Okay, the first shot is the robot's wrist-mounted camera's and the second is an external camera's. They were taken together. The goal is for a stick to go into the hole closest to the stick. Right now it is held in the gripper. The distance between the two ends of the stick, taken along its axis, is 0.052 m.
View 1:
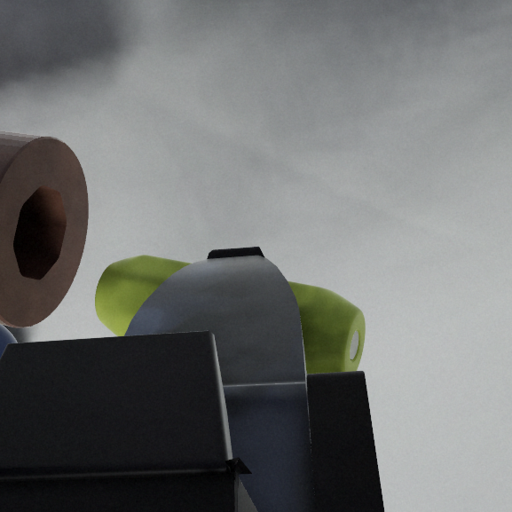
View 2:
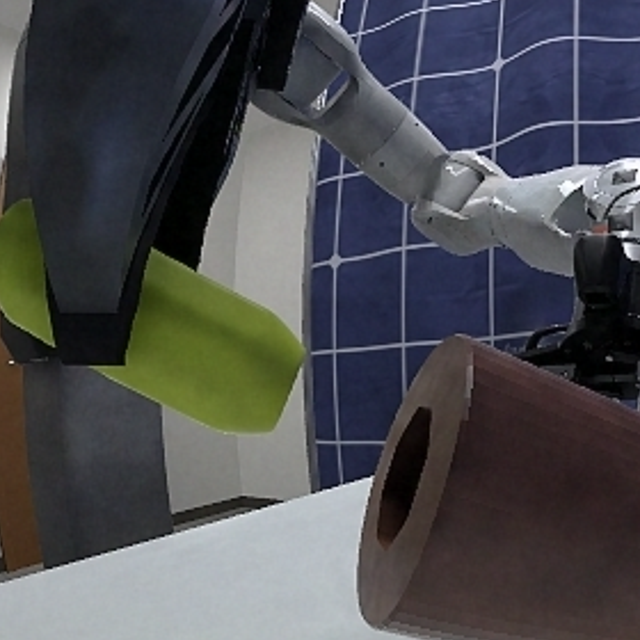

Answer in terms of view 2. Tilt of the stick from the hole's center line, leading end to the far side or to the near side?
Far side
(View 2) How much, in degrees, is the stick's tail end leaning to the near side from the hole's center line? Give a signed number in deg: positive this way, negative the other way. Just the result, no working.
2.8
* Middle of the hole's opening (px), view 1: (41,233)
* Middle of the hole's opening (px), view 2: (401,476)
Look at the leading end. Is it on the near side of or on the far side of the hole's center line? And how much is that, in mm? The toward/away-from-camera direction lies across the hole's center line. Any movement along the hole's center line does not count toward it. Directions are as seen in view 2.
8.1 mm to the far side
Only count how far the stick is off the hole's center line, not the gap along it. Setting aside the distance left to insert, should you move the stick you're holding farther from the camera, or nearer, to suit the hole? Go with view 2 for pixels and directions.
Nearer
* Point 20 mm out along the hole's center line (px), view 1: (121,248)
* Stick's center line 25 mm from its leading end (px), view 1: (218,316)
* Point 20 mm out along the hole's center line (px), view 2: (265,426)
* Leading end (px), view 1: (110,292)
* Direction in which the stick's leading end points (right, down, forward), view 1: [-0.84, -0.12, 0.53]
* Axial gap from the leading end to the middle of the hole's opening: 18.6 mm
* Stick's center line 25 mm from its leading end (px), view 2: (142,318)
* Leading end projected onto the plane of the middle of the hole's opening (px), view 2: (402,435)
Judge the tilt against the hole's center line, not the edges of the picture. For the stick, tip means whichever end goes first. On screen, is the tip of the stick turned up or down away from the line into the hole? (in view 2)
down
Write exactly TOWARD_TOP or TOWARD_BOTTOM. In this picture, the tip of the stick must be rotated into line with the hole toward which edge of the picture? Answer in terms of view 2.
TOWARD_TOP
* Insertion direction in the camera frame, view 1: [-0.87, -0.14, 0.47]
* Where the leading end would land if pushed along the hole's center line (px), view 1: (36,276)
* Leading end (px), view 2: (289,392)
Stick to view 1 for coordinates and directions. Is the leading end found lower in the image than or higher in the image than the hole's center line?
Lower
